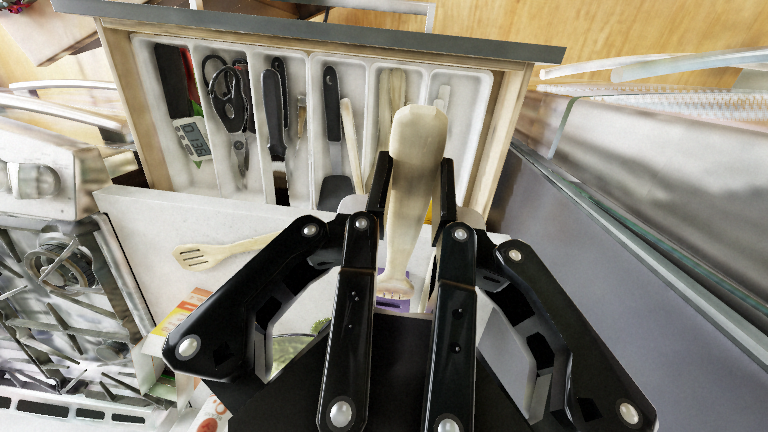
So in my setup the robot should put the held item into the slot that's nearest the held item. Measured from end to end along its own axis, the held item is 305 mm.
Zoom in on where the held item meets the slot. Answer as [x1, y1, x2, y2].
[350, 240, 450, 340]
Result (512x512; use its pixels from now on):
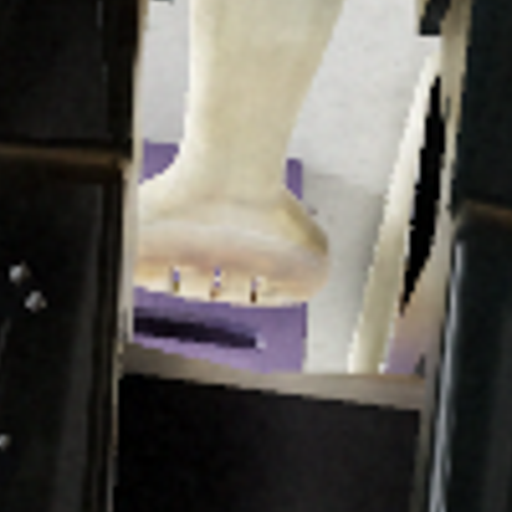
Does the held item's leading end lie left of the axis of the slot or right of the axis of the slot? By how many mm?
Right, 10.2 mm
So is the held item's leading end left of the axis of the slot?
No
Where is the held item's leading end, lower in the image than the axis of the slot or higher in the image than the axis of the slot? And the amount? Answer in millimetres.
Higher, 5.8 mm
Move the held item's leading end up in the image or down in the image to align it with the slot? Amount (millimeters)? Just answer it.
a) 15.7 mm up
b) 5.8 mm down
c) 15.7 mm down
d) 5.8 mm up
b
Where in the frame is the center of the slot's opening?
(174, 324)
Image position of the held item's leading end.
(214, 295)
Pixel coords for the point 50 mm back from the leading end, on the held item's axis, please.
(223, 245)
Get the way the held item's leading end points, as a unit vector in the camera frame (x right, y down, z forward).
[-0.02, 0.49, 0.87]
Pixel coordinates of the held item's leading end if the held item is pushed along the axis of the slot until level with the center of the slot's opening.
(212, 302)
